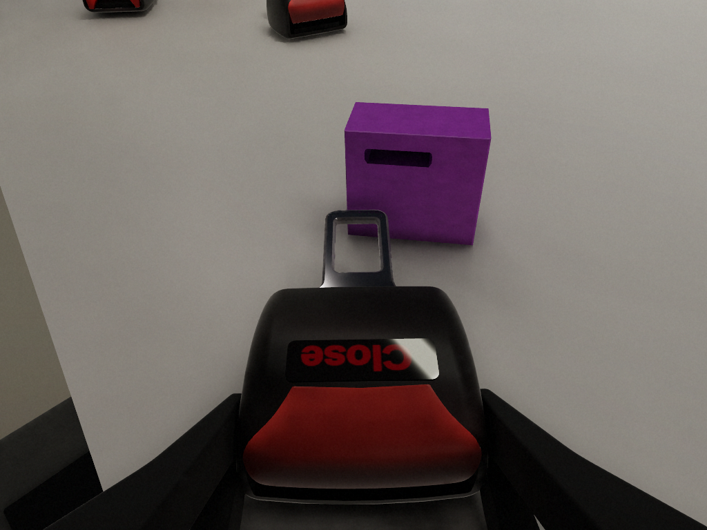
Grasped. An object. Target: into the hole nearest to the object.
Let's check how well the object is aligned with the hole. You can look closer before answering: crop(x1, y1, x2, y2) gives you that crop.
crop(200, 90, 580, 470)
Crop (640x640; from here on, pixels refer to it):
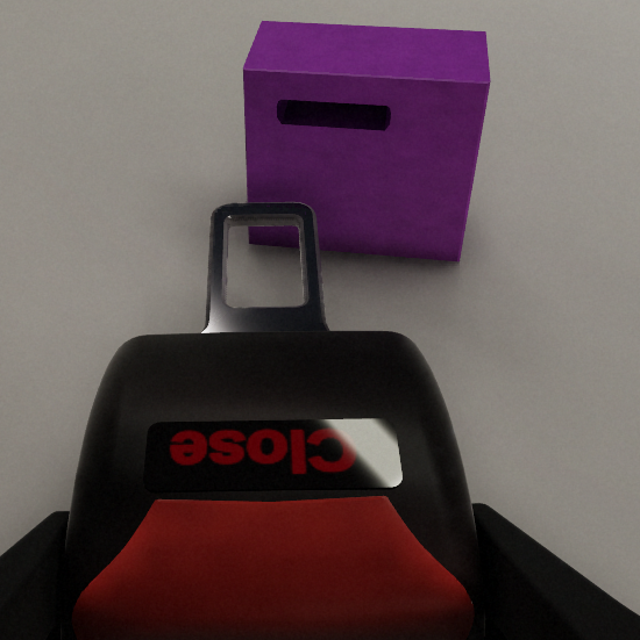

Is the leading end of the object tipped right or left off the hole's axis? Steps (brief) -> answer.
Leading end at [263, 206]
50 mm back along its center line: [267, 416]
If it were straight, that would be at [209, 398]
The difference has a component of 61.2 px right
At about 6.76 px/mm, that's 61.2 / 6.76 = 9.1 mm
Its tail end leans asin(9.1 / 50) = 10° that way, so its leading end points left
Answer: Left

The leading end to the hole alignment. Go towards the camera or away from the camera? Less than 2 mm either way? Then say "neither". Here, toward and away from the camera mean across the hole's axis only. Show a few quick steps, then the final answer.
Leading end at [263, 206], hole at [333, 115]
Gap along the axis ≈ 18.4 mm
Pushed straight in, it lands at [277, 156]
Its miss has a component of 53.1 px away from the camera
Scale that way ≈ 4.33 px/mm
Offset = 53.1 / 4.33 = 12.3 mm
Answer: Towards

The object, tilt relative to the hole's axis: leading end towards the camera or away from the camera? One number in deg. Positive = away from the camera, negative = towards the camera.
-2

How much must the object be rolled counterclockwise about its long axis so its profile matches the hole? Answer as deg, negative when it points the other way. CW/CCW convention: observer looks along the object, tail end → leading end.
1

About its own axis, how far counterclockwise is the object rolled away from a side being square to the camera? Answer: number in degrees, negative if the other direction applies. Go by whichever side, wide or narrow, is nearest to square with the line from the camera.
-1

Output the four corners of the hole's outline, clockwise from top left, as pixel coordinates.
[276, 99], [391, 106], [389, 131], [276, 123]

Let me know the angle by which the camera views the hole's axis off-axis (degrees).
29 deg

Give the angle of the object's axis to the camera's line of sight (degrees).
39 deg

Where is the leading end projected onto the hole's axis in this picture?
[323, 164]
